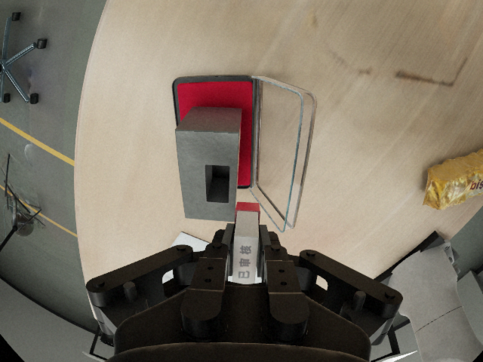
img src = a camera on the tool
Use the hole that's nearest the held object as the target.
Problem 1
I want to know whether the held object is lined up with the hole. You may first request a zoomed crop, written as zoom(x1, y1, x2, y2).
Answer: zoom(100, 120, 340, 360)
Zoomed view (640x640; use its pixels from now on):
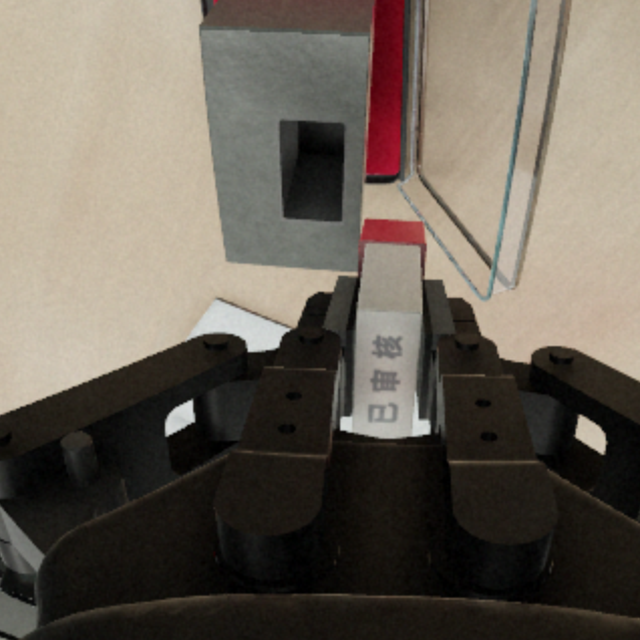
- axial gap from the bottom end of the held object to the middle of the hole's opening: 18 mm

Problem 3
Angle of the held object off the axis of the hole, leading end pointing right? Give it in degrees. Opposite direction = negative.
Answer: +3

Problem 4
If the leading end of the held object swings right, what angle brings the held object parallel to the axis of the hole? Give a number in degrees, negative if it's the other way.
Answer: -3
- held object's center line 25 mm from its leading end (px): [389, 308]
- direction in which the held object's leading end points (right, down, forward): [0.04, -0.18, 0.98]
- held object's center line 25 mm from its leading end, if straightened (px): [389, 338]
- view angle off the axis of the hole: 37°
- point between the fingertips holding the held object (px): [388, 321]

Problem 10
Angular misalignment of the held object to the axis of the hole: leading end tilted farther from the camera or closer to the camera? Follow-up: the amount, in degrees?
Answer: 25° farther
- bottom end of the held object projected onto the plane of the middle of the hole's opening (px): [391, 237]

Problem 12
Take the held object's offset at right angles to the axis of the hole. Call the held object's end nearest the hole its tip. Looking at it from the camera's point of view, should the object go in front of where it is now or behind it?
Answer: front

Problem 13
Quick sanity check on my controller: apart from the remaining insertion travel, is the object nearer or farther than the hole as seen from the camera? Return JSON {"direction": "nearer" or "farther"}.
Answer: {"direction": "farther"}
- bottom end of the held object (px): [390, 276]
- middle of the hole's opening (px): [312, 173]
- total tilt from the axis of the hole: 25°
